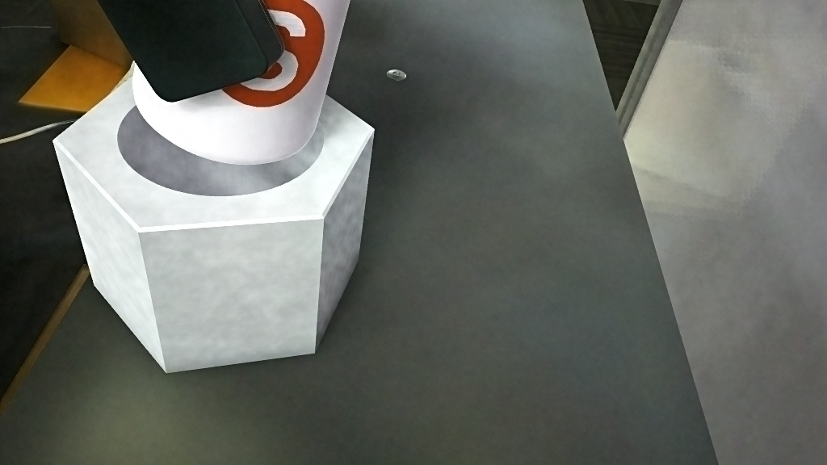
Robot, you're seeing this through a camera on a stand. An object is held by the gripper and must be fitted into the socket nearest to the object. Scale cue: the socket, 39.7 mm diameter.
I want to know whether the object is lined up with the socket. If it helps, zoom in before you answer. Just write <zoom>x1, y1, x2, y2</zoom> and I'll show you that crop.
<zoom>70, 0, 430, 360</zoom>
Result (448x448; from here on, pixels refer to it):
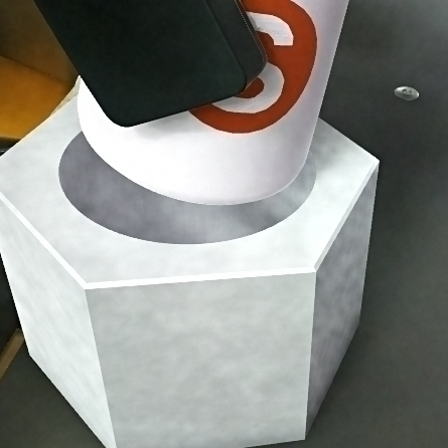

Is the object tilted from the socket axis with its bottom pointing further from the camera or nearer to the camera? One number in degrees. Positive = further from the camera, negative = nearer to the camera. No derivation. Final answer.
4

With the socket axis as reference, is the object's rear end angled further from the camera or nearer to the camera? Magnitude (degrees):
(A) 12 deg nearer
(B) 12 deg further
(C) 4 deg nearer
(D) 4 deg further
C

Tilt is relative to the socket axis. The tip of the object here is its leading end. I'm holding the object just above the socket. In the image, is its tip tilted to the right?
No

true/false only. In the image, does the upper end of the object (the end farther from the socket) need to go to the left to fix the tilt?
true

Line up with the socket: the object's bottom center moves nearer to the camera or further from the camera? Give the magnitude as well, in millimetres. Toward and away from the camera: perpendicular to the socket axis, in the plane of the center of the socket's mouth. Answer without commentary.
Nearer, 0.6 mm

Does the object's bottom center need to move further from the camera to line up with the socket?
No
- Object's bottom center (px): [194, 139]
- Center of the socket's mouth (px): [192, 164]
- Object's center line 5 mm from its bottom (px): [200, 113]
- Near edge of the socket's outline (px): [197, 244]
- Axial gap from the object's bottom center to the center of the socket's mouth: 4.4 mm
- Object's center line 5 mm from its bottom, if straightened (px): [193, 111]
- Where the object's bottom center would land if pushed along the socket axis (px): [196, 162]
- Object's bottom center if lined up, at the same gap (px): [190, 141]
